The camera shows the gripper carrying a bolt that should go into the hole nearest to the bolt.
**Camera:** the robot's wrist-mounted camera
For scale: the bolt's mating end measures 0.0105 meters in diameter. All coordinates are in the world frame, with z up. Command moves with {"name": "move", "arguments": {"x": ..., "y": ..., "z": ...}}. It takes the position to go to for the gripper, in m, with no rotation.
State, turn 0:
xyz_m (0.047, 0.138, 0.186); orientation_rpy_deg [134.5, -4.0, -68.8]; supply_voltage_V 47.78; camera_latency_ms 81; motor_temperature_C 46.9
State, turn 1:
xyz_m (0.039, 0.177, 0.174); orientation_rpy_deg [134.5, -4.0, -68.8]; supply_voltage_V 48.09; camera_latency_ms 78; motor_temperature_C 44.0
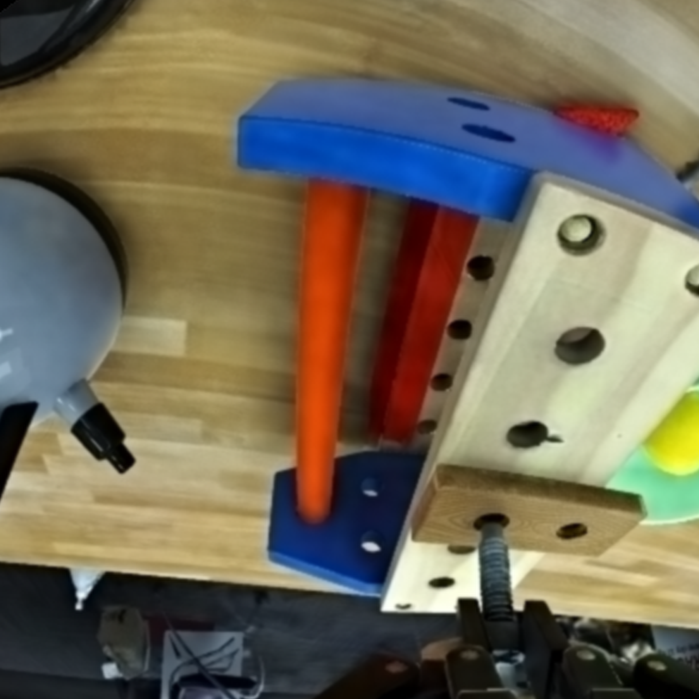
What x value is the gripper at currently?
0.039 m
